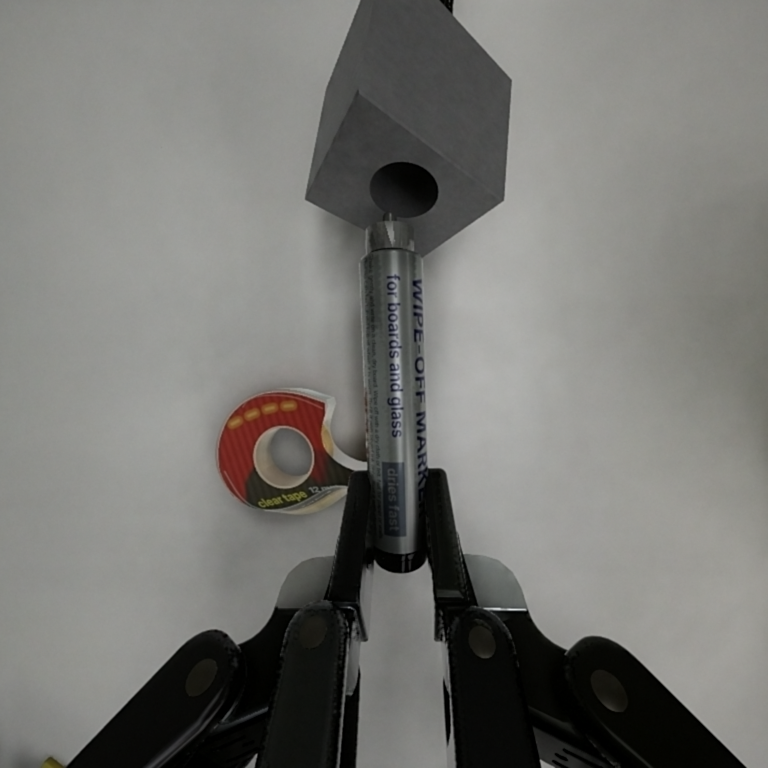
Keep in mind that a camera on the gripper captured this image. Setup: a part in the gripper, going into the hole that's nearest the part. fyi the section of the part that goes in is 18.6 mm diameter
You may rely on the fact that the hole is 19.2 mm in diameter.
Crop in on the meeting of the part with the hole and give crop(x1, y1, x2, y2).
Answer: crop(190, 120, 560, 490)
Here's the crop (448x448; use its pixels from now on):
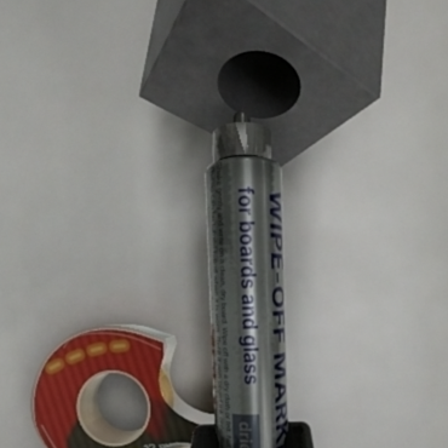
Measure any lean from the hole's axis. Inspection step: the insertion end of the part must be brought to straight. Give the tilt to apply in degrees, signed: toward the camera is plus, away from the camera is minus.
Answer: -13°
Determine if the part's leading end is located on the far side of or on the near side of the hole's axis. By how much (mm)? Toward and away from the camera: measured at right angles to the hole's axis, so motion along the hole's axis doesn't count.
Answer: 3.9 mm to the far side
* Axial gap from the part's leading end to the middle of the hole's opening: 3.1 mm
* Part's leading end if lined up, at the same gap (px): [257, 100]
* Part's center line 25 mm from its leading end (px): [245, 216]
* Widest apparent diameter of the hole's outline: 84 px
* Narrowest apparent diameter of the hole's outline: 67 px
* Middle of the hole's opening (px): [258, 88]
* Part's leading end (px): [241, 110]
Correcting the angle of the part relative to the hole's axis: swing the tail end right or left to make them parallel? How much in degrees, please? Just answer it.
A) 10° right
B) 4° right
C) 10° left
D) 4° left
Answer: C
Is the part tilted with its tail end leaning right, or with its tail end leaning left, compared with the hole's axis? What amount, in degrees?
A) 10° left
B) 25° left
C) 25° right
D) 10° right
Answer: D
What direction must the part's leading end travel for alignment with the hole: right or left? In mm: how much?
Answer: 3.3 mm right
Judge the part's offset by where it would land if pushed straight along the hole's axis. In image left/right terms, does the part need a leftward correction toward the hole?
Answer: No
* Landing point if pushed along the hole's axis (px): [243, 98]
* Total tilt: 16°
